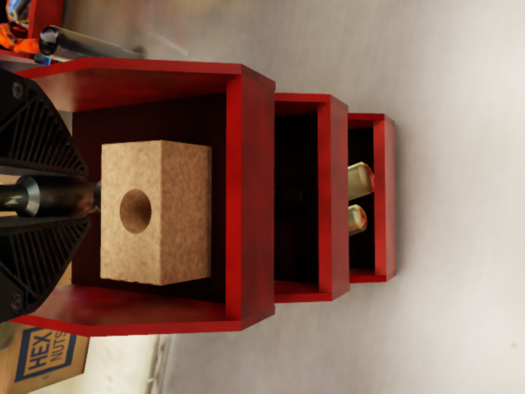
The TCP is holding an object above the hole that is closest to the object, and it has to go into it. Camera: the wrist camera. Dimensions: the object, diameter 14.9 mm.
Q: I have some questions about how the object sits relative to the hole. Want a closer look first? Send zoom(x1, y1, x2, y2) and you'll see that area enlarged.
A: zoom(0, 50, 240, 290)
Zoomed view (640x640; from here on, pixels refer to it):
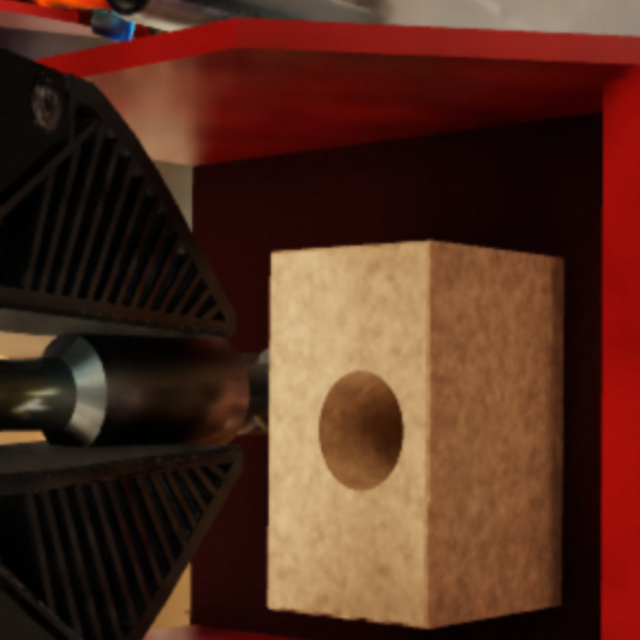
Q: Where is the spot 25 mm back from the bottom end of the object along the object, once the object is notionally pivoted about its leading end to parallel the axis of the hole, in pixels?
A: (43, 390)
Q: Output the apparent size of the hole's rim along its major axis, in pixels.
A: 120 px
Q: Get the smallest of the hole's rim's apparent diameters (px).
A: 84 px
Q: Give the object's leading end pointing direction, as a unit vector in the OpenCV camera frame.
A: [0.54, -0.01, 0.84]
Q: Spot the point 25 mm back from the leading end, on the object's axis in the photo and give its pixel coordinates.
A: (44, 394)
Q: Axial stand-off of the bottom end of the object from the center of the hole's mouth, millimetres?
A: 29.7 mm
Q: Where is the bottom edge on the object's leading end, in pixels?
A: (213, 447)
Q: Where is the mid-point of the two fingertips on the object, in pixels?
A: (139, 389)
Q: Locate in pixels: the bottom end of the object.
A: (212, 392)
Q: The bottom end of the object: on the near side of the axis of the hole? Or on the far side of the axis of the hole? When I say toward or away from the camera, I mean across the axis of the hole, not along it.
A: near side
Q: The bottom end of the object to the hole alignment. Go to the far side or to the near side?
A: far side
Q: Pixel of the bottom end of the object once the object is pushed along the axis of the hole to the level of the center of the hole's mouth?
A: (372, 393)
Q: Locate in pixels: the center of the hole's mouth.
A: (360, 430)
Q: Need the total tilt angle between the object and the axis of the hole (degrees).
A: 1.1 degrees
